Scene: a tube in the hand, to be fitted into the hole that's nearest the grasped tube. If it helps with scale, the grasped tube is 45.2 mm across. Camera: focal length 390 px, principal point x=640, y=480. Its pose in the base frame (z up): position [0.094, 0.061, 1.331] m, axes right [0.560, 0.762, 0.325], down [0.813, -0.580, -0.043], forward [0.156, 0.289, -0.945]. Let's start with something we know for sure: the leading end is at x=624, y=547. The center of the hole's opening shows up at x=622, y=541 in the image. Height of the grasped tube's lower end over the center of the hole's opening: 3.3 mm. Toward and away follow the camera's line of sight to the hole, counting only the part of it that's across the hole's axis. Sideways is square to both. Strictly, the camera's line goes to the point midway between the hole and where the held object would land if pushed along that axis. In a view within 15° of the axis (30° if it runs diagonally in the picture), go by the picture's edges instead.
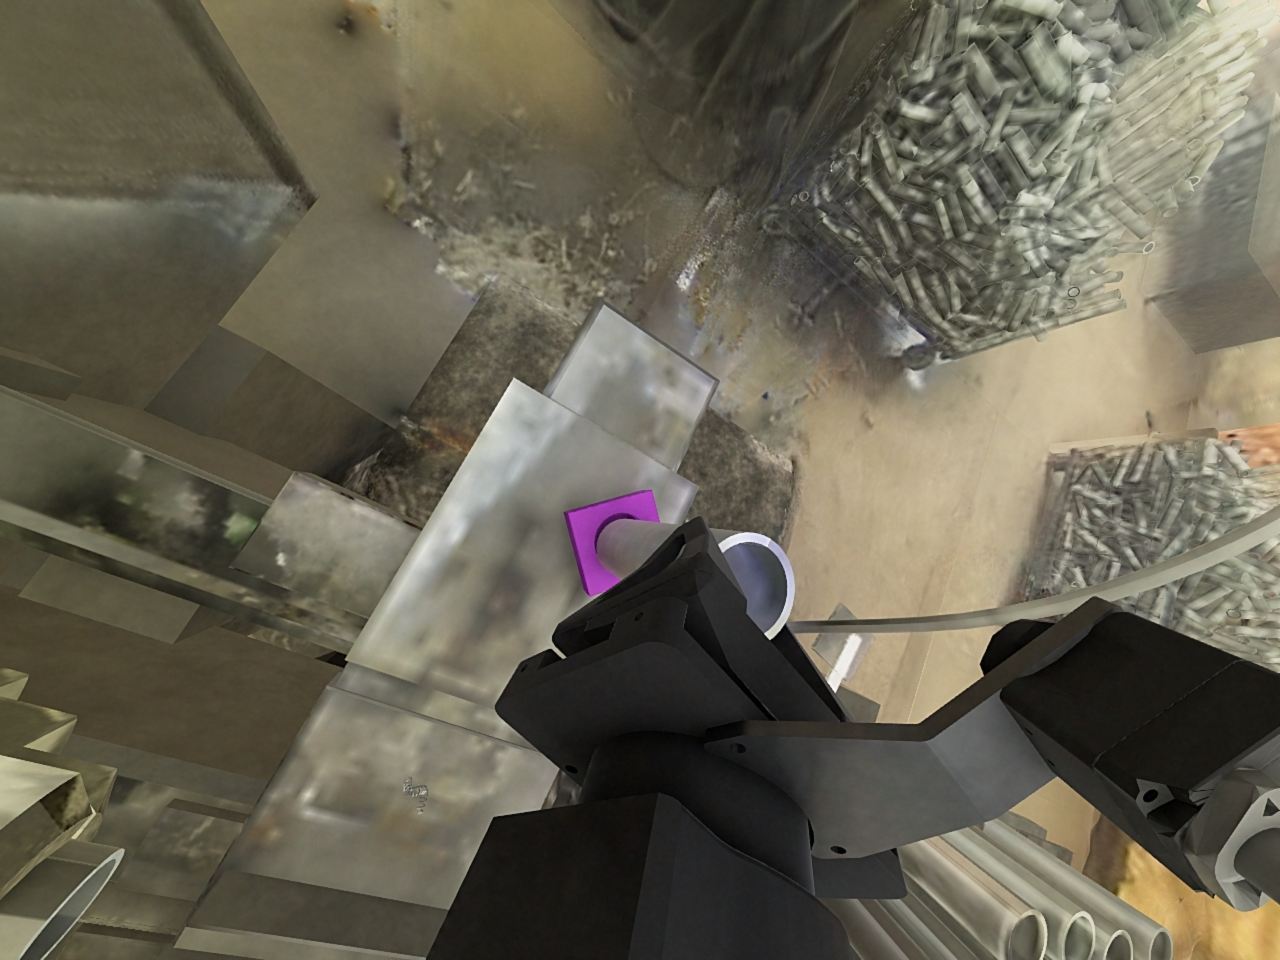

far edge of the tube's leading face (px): x=649, y=557
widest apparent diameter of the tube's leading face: 58 px
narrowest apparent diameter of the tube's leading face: 54 px
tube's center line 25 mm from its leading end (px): x=634, y=550
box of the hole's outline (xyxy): [594, 512, 649, 570]
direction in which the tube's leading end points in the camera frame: [-0.33, 0.06, 0.94]
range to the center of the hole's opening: 31.8 cm
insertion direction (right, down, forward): [-0.33, 0.04, 0.94]
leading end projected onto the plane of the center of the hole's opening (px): x=623, y=546
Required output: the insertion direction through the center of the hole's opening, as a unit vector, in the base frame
[0.00, 0.00, -1.00]
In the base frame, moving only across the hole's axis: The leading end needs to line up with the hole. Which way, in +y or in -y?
+y
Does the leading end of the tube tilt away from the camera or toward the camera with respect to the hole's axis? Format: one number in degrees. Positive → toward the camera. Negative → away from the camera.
0
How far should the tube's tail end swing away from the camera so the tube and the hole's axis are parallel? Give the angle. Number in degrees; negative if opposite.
0
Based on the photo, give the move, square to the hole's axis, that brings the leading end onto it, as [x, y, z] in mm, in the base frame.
[-3.7, 2.2, 0.0]
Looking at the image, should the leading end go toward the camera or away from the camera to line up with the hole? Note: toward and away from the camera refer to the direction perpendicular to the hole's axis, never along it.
toward
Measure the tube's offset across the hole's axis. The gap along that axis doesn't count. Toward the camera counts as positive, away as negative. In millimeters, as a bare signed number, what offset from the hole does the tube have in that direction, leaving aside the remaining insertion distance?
-2
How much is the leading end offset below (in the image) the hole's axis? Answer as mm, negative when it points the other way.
4
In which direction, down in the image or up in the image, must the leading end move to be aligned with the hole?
up
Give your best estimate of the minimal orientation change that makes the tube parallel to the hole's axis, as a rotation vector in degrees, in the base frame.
[1, 0, 0]
